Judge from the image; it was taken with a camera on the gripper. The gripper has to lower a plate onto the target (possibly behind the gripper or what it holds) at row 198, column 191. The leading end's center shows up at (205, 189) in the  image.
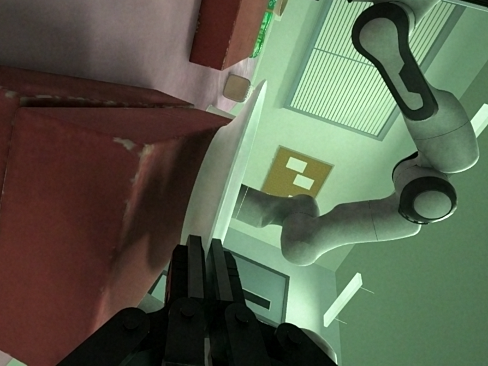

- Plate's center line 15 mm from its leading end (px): (224, 195)
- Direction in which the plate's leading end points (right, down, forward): [-0.95, -0.28, 0.16]
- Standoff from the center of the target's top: 0.0083 m
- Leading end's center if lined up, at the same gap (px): (201, 202)
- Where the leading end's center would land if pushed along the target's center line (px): (195, 185)

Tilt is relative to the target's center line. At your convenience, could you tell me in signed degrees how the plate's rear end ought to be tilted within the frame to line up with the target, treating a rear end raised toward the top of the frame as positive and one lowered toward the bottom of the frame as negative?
-4°

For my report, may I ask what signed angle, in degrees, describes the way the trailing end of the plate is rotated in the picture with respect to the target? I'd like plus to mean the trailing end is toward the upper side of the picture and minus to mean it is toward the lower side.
+4°

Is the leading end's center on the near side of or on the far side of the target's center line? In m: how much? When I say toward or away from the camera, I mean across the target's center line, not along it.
Can't tell exactly from this view: somewhere between 0.0270 m to the near side and 0.0070 m to the near side. I'd look again from closer, or from another side.
